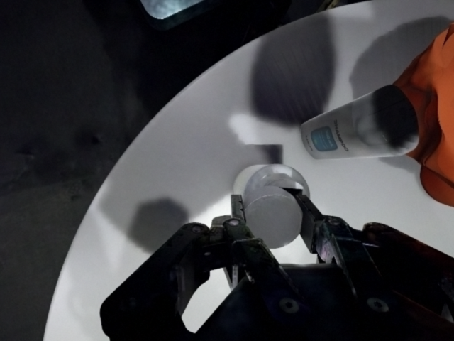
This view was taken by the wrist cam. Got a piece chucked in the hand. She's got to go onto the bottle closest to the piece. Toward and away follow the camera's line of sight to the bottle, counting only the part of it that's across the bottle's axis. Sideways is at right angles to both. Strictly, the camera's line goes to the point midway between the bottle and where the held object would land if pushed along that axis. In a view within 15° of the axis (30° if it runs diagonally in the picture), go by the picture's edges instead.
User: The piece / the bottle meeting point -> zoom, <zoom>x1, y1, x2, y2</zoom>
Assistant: <zoom>210, 110, 370, 270</zoom>
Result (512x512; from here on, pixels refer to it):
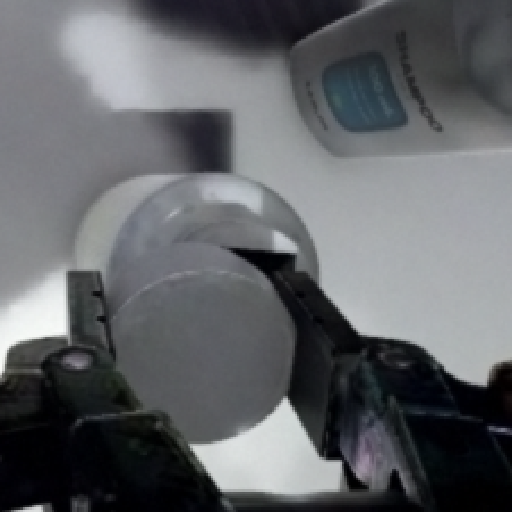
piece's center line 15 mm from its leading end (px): (198, 358)
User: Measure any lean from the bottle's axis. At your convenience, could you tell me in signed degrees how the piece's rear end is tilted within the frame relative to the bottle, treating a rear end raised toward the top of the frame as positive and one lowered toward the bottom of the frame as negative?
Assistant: -19.6°
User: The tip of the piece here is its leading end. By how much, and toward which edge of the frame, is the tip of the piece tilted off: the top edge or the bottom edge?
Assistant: 19.6° toward the top edge
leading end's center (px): (185, 320)
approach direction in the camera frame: [-0.10, -0.01, 0.99]
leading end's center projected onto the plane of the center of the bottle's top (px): (176, 314)
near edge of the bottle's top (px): (185, 263)
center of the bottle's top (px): (247, 295)
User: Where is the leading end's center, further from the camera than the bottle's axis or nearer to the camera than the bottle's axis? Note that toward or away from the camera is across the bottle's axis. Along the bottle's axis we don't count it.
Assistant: nearer
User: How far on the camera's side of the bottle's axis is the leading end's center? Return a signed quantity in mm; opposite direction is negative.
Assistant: 12.6
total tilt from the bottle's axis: 20.2°
